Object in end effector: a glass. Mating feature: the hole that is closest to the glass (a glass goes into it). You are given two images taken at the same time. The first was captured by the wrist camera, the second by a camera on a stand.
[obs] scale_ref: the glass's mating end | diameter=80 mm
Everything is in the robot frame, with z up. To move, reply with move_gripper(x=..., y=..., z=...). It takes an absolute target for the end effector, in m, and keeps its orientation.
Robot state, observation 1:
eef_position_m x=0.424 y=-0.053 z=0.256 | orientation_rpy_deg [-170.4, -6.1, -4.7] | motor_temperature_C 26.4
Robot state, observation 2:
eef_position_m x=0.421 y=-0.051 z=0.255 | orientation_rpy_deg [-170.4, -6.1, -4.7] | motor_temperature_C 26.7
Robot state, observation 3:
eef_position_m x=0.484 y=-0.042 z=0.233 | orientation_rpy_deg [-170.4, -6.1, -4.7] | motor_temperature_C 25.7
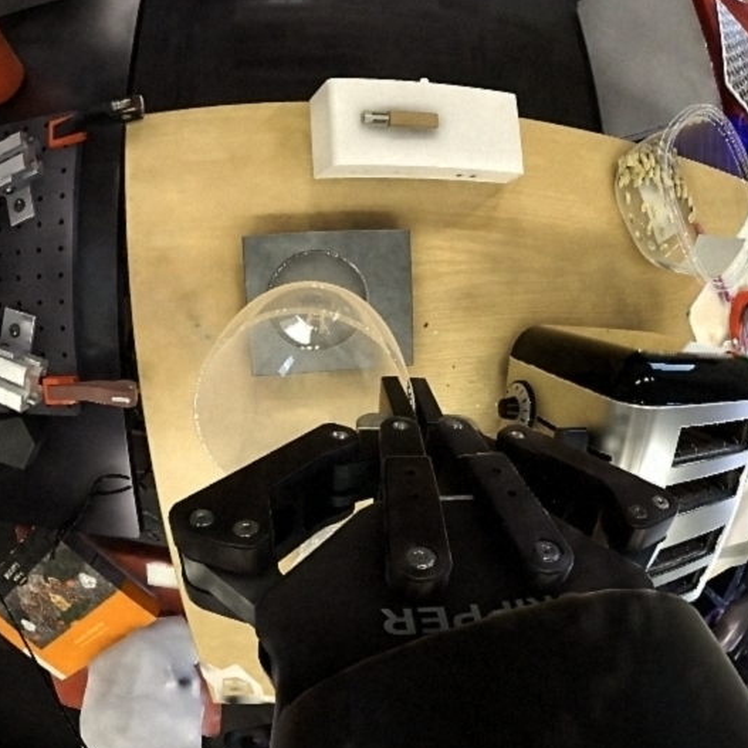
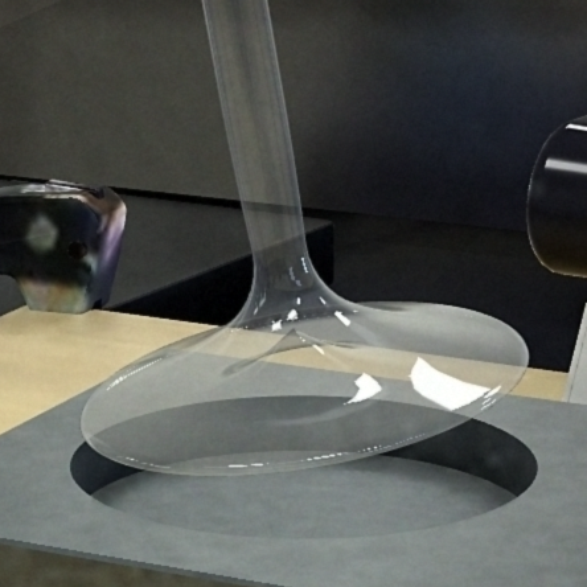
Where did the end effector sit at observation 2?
x=0.421 y=-0.051 z=0.255
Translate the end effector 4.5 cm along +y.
move_gripper(x=0.484, y=0.003, z=0.233)
